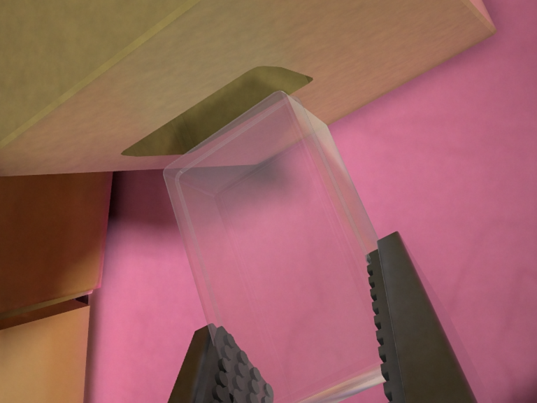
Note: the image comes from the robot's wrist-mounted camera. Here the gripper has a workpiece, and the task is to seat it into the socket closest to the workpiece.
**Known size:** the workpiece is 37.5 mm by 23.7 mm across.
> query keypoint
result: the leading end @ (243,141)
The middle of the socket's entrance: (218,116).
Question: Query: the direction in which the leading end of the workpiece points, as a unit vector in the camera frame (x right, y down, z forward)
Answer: [-0.32, -0.84, 0.44]

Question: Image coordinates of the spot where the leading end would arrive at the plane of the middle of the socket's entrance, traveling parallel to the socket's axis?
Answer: (235,124)

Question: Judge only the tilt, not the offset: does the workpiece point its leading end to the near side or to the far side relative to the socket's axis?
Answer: far side

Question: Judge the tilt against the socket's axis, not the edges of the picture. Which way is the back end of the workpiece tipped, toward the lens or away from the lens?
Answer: Toward the lens

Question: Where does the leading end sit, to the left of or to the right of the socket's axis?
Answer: right

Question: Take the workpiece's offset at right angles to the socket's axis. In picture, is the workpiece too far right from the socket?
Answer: Yes

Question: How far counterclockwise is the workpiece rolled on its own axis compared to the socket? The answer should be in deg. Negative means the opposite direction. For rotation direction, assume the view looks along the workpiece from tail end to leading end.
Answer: -5

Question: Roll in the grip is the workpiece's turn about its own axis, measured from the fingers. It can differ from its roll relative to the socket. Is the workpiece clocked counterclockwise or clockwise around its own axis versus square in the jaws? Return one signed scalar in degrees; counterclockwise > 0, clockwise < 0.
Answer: 6

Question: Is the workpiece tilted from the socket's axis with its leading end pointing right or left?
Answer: right

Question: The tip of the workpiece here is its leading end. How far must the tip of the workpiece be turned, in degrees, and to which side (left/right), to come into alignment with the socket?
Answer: 2 degrees, left

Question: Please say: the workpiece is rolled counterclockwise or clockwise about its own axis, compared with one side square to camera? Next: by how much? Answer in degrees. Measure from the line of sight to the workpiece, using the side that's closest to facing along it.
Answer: 24 degrees counterclockwise

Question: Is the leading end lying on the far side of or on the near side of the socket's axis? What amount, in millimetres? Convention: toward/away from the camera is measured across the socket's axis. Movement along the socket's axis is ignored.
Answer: 11.9 mm to the far side
